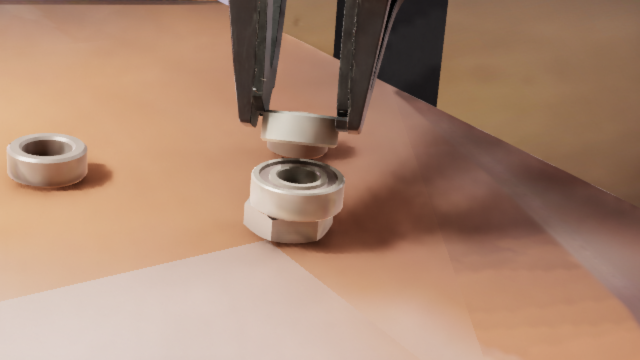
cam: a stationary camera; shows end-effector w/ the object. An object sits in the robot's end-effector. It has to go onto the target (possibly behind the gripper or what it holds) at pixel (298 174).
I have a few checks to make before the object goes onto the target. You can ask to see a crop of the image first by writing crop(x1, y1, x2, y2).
crop(210, 80, 400, 270)
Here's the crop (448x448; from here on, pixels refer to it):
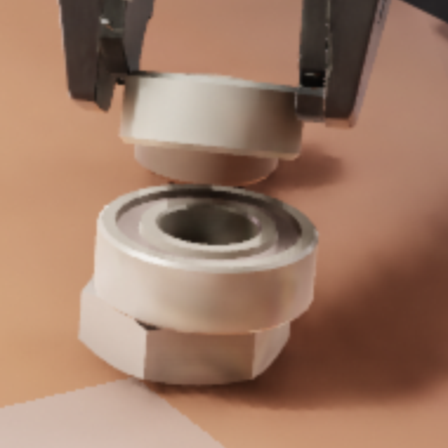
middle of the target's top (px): (208, 222)
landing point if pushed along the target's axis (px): (205, 216)
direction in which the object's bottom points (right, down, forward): [-0.10, 0.99, 0.04]
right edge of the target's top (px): (319, 229)
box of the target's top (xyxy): [97, 181, 319, 266]
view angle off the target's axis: 68°
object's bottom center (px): (209, 151)

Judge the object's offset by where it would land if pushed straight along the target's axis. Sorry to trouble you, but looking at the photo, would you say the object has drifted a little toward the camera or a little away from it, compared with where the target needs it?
away

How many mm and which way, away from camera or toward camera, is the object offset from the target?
1.4 mm away from the camera.

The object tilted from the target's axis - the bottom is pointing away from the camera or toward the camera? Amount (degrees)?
toward, 20°
